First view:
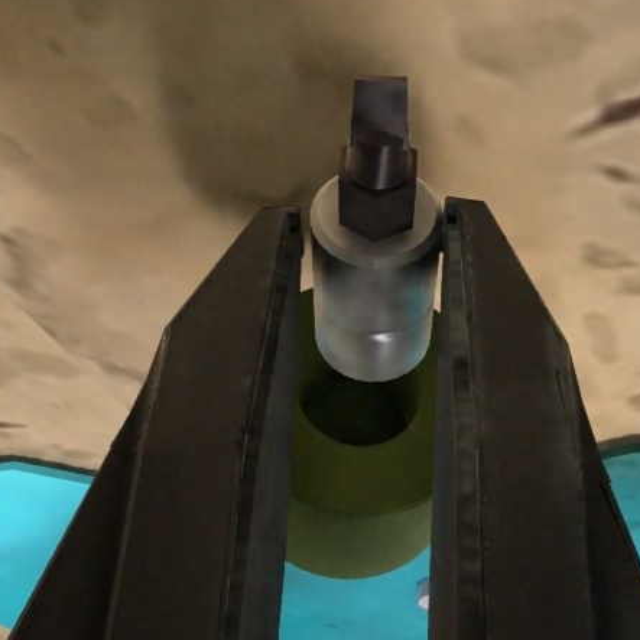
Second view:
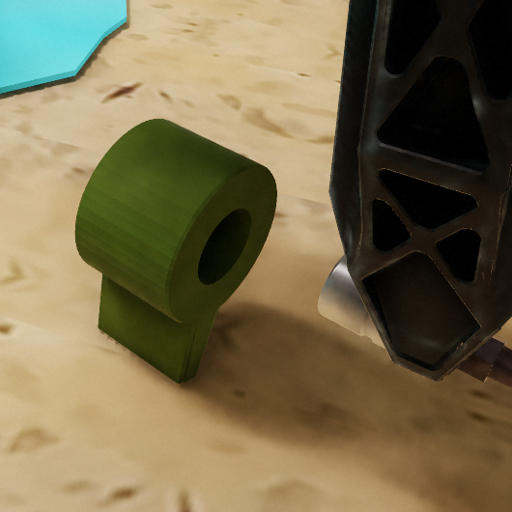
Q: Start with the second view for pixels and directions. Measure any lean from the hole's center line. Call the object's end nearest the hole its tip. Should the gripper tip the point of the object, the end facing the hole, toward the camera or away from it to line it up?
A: Away from it

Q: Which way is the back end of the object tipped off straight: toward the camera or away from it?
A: The back end is tipped away from the camera.

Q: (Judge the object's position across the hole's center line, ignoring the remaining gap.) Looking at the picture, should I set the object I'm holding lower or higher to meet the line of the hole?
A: lower

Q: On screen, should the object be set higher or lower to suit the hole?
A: lower

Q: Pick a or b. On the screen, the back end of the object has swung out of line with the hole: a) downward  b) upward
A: b

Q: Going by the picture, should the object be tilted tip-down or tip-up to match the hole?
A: tip-up

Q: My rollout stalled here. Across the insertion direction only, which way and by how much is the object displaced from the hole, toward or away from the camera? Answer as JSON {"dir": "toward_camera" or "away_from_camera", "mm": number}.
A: {"dir": "toward_camera", "mm": 3.2}

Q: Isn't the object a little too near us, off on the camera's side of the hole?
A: Yes
